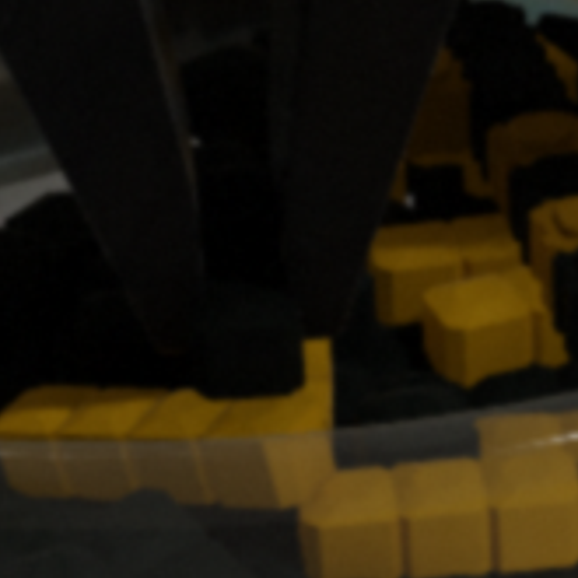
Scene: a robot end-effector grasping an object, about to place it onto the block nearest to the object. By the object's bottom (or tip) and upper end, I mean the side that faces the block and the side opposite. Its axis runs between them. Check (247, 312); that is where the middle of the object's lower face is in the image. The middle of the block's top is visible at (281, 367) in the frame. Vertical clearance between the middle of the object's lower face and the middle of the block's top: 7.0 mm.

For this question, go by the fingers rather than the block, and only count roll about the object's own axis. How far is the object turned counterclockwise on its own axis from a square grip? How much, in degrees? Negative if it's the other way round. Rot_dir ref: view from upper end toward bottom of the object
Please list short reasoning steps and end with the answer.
Across its bottom, its midline runs from (193, 316) to (301, 308)
Square in the fingers, that would run from (193, 317) to (301, 307)
So it's rolled about 2° clockwise
Answer: -2

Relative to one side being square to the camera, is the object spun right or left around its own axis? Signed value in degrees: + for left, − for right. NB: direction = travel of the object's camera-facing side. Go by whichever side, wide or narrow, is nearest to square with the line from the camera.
1

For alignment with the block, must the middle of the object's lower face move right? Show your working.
Bottom at (247, 312), block at (281, 367)
Gap along the axis ≈ 7.0 mm
Pushed straight on, it lands at (252, 388)
Its miss has a component of 30.4 px left
Scale that way ≈ 12.61 px/mm
Offset = 30.4 / 12.61 = 2.4 mm
Answer: yes

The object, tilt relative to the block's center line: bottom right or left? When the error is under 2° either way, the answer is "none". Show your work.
Bottom at (247, 312)
10 mm back along its center line: (238, 205)
If it were straight, that would be at (239, 200)
The difference has a component of 1.6 px left
At about 13.04 px/mm, that's 1.6 / 13.04 = 0.1 mm
Its upper end leans asin(0.1 / 10) = 1° that way, so its bottom points right
Answer: none

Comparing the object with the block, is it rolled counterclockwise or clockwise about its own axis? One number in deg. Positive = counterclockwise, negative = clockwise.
3

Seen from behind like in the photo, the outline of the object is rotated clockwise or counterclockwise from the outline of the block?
counterclockwise

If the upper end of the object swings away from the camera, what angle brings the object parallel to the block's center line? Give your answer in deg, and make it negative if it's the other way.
4

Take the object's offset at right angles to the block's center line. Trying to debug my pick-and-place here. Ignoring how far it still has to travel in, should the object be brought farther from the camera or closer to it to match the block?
Farther

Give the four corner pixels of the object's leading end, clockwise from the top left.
(191, 234), (296, 227), (306, 396), (194, 403)

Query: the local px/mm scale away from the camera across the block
6.6

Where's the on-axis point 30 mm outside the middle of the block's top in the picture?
(260, 31)

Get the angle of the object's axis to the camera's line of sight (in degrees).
55°

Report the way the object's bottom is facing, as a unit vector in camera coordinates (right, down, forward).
[0.08, 0.84, 0.54]
